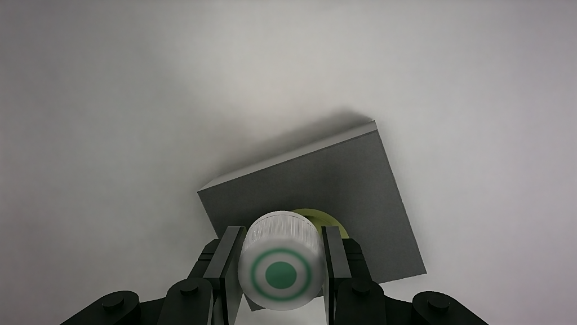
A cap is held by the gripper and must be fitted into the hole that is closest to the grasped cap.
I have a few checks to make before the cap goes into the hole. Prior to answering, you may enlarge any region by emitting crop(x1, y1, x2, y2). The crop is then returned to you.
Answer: crop(210, 130, 390, 310)
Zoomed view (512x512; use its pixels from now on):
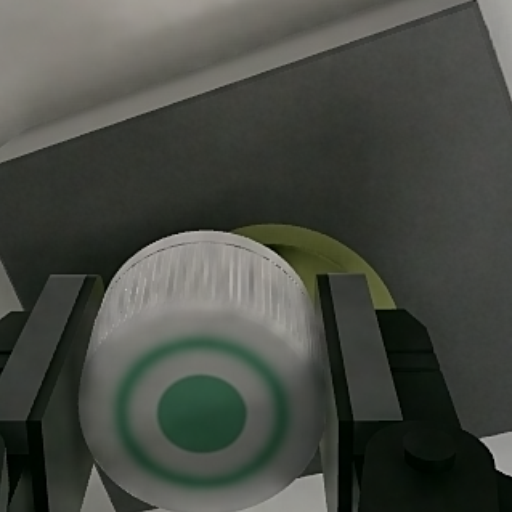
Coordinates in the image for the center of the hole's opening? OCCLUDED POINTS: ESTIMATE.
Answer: [279, 337]
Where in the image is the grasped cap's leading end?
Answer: [207, 329]
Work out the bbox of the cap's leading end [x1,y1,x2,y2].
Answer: [99, 229, 315, 422]
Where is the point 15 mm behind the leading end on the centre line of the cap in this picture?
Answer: [202, 392]
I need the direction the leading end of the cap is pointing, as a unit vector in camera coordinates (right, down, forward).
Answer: [0.02, -0.29, 0.96]
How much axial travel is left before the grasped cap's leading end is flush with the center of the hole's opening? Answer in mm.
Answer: 21.7 mm
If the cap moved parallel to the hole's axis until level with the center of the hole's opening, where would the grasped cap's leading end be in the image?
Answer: [236, 262]
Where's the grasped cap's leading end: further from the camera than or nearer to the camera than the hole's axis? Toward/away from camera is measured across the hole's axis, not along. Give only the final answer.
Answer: Nearer
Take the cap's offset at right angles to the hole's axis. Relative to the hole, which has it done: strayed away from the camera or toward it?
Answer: toward
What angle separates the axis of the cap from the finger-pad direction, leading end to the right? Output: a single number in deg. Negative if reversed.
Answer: -1
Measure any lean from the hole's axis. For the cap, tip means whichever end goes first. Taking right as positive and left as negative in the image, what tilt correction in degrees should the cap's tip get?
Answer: 10°
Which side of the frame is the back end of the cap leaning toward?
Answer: Right
